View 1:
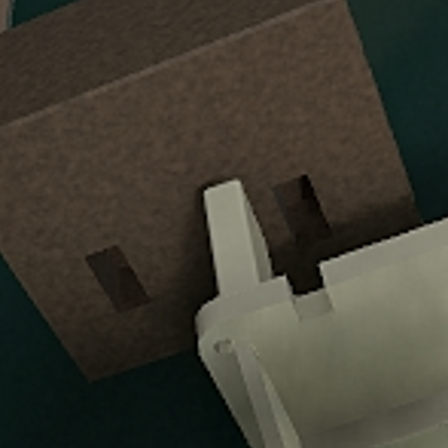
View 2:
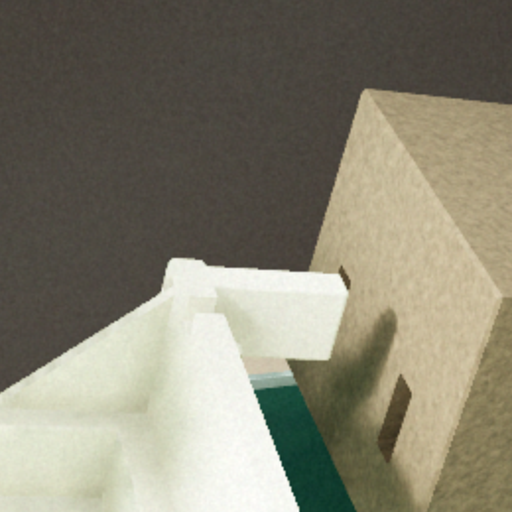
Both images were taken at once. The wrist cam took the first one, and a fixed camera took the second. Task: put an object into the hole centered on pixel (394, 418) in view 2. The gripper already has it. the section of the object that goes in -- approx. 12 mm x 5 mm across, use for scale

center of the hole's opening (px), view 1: (302, 212)
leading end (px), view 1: (234, 215)
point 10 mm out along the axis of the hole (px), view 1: (315, 256)
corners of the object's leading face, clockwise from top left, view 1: (201, 188), (238, 176), (265, 241), (231, 252)
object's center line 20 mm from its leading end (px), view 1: (254, 323)
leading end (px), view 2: (335, 317)
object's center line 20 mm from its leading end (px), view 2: (200, 310)
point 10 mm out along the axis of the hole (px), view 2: (329, 415)
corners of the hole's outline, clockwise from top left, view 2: (400, 371), (412, 394), (388, 466), (376, 442)
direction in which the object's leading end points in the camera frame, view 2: [0.96, 0.06, 0.28]
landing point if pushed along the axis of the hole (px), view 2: (399, 322)
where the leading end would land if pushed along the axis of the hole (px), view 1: (226, 172)
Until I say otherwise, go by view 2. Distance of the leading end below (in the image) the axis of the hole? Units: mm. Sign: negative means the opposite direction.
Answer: -13.8
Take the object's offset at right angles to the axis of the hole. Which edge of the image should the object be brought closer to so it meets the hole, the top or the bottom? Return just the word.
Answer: bottom
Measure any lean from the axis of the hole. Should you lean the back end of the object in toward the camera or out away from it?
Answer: toward
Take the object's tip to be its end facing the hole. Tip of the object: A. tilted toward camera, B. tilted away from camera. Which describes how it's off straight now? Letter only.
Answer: A
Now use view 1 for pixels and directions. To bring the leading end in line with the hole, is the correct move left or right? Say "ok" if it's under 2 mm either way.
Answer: right
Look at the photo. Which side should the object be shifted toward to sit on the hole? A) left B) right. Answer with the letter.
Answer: B
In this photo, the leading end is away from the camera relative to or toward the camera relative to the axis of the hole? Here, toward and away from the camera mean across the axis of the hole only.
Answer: toward
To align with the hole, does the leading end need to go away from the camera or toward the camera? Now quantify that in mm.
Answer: 10.2 mm away
